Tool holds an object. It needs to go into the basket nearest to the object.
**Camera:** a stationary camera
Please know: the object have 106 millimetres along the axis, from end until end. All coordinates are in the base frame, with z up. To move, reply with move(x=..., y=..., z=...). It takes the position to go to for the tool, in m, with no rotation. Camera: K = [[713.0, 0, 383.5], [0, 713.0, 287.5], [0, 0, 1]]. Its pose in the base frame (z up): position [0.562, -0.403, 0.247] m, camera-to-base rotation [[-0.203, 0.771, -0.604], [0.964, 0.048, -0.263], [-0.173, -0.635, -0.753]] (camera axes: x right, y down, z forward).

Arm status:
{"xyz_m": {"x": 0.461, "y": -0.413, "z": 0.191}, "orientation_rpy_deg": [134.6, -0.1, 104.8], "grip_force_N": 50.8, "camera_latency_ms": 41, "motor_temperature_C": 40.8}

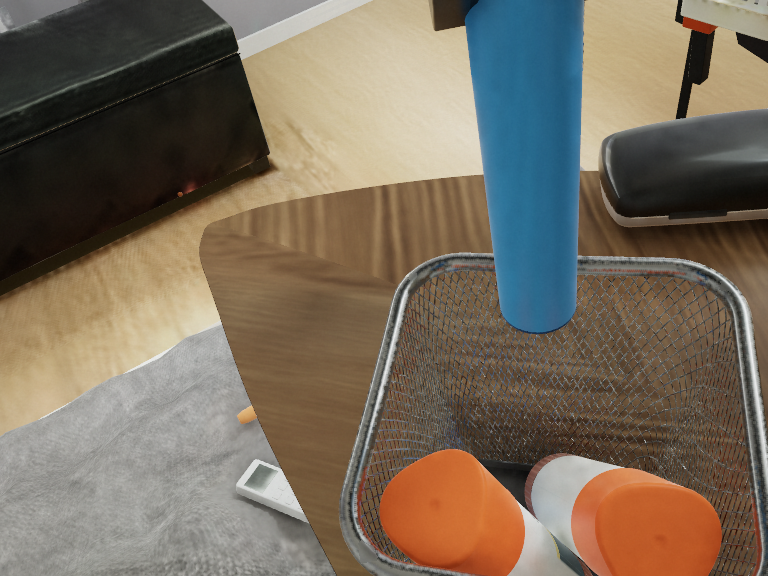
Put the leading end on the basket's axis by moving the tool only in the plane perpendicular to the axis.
move(x=0.469, y=-0.409, z=0.191)
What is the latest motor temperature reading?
40.8 C
